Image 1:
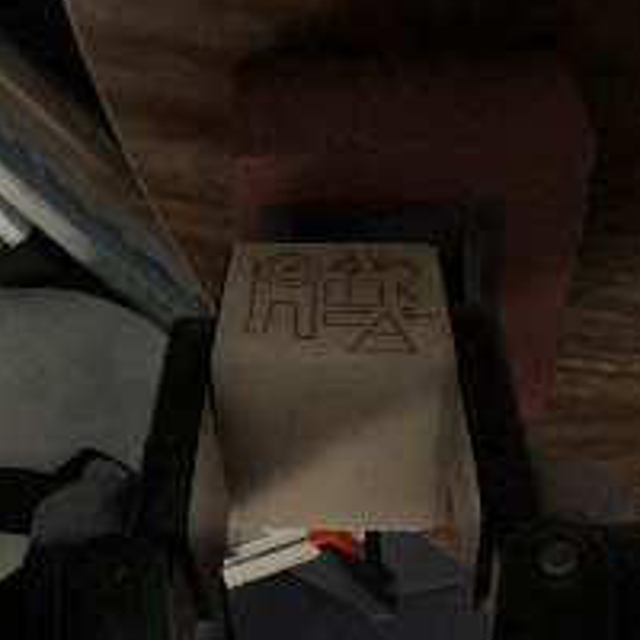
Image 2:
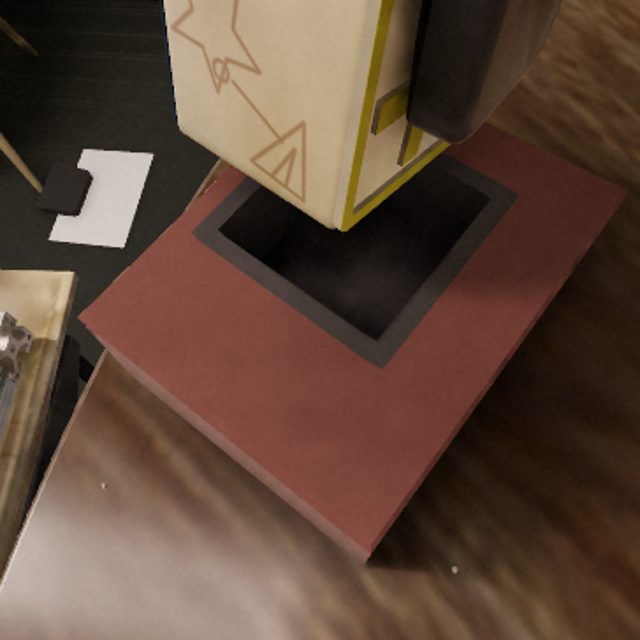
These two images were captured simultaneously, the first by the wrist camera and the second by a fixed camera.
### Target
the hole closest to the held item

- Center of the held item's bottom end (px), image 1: (334, 324)
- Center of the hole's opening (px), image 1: (384, 287)
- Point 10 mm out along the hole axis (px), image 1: (387, 332)
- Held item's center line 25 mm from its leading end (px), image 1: (334, 426)
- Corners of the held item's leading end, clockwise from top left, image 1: (229, 240), (435, 236), (429, 399), (242, 402)
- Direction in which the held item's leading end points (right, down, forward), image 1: [0.03, -0.44, 0.90]
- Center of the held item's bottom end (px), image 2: (318, 136)
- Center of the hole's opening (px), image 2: (352, 214)
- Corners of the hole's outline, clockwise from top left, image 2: (333, 110), (494, 194), (376, 341), (213, 233)
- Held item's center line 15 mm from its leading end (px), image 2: (332, 32)
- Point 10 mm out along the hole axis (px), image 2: (354, 171)
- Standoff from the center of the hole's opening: 10.0 mm
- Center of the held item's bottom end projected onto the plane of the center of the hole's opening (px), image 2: (320, 181)
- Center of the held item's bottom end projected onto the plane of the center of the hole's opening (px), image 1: (333, 279)
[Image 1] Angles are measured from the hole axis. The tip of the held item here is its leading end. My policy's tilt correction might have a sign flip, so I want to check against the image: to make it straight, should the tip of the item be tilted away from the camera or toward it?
The tip should be tilted toward the camera.
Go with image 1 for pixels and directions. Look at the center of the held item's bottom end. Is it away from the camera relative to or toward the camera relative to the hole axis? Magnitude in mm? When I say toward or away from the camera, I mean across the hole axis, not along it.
Toward, 2.4 mm
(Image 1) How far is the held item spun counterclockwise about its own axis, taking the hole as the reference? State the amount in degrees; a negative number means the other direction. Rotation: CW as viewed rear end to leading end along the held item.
-1
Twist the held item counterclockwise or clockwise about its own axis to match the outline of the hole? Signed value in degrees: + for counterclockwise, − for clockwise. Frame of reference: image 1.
1
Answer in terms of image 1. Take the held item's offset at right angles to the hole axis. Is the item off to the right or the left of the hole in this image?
The left
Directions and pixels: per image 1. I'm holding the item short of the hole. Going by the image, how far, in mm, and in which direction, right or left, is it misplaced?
8.2 mm, left
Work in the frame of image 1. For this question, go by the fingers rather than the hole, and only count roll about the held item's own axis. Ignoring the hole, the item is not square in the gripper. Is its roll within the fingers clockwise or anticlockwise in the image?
Clockwise
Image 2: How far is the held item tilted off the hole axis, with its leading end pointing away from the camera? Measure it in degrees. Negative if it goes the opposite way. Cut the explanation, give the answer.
-12
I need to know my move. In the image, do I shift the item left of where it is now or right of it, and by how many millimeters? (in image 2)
Right of it, 5.2 mm
